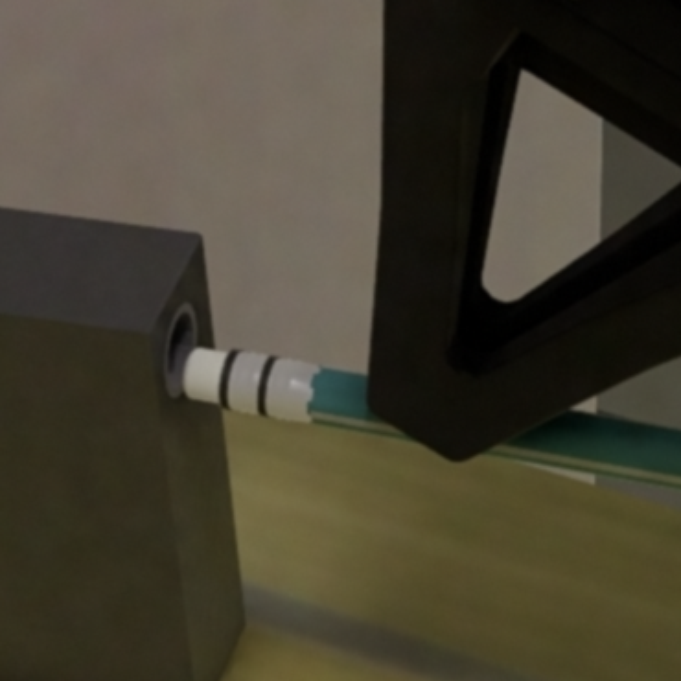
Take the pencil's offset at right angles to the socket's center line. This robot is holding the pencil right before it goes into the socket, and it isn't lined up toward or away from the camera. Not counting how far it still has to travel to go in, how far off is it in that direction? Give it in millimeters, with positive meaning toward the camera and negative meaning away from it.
+4.3 mm
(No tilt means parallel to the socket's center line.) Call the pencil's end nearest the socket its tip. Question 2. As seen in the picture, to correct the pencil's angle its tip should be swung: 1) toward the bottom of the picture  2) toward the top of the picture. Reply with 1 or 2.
1
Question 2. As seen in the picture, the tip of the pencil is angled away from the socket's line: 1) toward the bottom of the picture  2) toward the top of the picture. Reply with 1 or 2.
2
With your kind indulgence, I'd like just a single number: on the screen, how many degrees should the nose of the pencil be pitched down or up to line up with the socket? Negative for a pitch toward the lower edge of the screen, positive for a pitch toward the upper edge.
-2°
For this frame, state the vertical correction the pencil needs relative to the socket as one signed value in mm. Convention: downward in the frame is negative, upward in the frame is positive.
+2.6 mm
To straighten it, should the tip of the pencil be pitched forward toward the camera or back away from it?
The tip should be pitched back away from the camera.
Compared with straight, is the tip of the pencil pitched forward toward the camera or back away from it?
The tip is pitched forward toward the camera.
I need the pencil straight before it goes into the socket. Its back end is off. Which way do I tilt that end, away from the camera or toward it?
Toward the camera.
